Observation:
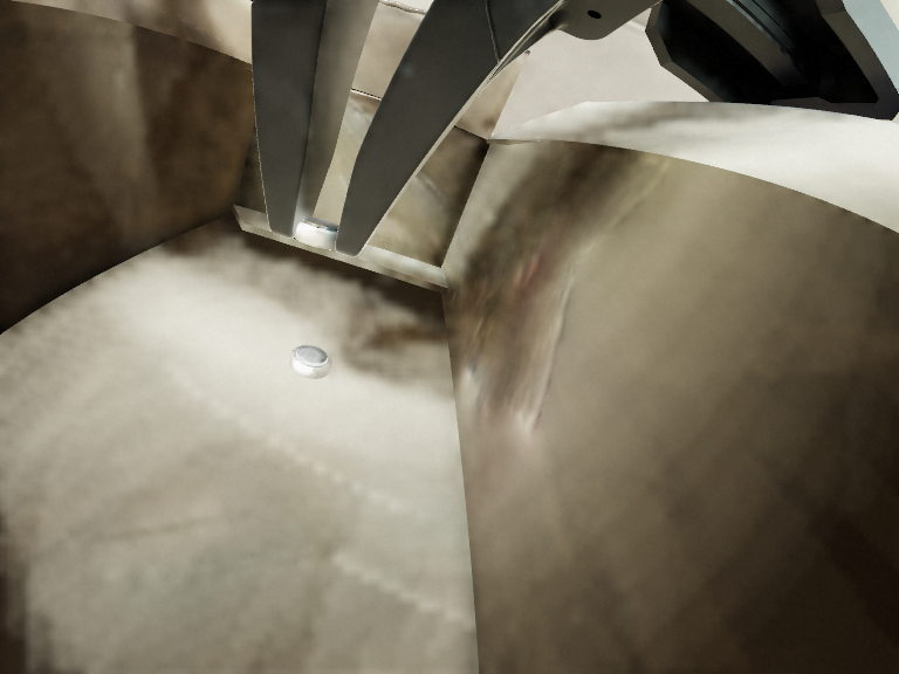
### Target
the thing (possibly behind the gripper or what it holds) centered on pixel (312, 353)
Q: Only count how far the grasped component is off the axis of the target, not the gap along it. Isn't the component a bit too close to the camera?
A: Yes
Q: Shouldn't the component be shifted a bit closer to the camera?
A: No
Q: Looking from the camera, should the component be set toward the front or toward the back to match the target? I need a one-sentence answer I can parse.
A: It should be set toward the back.
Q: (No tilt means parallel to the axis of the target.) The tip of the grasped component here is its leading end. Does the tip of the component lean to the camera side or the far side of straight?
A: It leans to the camera side, by 5°.
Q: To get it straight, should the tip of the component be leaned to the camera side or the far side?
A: Lean it 5° to the far side.
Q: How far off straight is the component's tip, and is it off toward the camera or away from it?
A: 5°, toward the camera
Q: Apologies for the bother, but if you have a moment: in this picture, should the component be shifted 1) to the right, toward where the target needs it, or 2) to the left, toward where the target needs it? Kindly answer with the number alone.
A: 1
